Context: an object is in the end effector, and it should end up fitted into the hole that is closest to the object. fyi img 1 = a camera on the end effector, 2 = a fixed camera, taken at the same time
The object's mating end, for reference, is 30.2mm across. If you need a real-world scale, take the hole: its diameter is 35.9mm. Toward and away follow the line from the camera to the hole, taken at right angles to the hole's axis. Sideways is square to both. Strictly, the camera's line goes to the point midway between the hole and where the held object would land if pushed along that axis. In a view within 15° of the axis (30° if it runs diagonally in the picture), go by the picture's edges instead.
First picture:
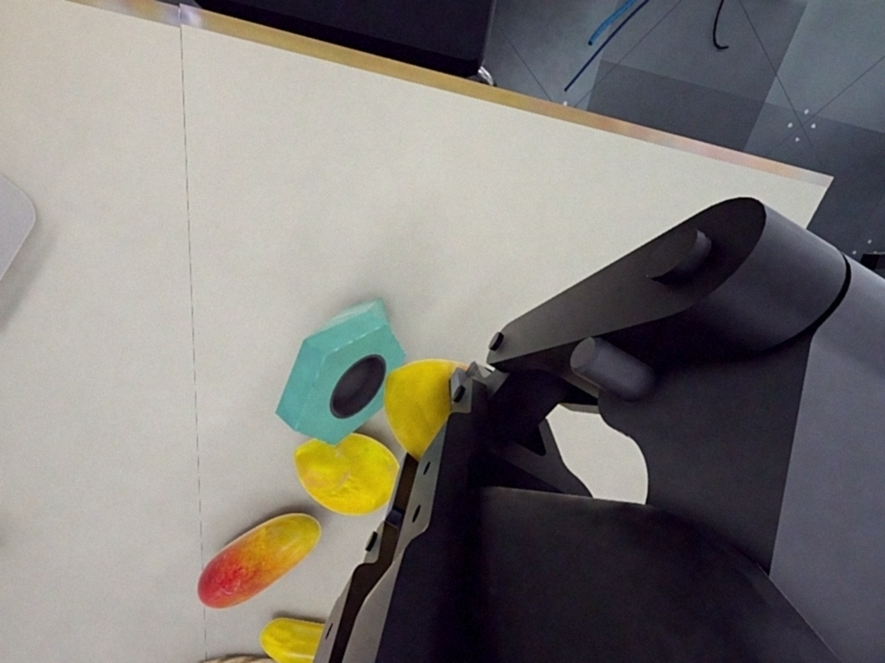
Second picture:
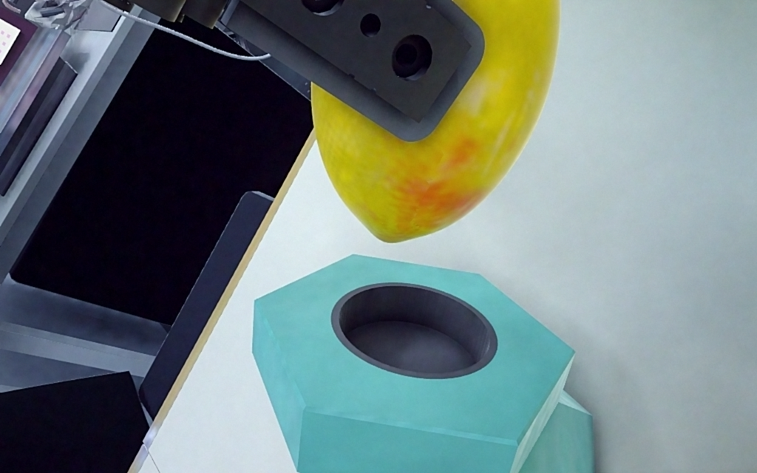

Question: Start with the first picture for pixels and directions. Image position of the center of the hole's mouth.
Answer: (360, 386)
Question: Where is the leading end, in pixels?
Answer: (388, 375)
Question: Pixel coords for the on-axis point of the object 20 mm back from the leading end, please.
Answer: (419, 396)
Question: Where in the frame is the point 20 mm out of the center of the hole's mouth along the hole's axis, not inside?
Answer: (387, 405)
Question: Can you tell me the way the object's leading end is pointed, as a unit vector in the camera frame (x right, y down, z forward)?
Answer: [-0.82, -0.46, 0.33]
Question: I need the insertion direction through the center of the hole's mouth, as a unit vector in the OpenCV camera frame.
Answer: [-0.81, -0.42, 0.41]
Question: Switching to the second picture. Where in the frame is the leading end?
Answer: (386, 241)
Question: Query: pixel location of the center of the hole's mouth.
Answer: (414, 323)
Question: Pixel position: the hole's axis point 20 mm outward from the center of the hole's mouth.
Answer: (428, 247)
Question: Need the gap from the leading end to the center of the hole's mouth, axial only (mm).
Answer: 15
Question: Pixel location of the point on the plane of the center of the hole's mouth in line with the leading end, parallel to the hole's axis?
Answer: (378, 293)
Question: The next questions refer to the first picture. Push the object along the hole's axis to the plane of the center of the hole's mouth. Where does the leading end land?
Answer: (368, 362)
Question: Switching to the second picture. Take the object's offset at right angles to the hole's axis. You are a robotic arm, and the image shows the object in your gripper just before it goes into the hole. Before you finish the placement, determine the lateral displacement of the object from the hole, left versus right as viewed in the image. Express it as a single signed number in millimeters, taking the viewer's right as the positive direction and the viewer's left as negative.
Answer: -10 mm
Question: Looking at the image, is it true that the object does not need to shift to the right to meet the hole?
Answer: No
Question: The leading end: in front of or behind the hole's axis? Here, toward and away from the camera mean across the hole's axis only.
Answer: behind
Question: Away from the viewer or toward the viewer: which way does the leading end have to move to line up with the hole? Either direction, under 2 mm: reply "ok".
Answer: toward
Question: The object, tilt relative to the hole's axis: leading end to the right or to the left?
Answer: left
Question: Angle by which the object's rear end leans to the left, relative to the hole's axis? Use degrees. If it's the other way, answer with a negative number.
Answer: -6
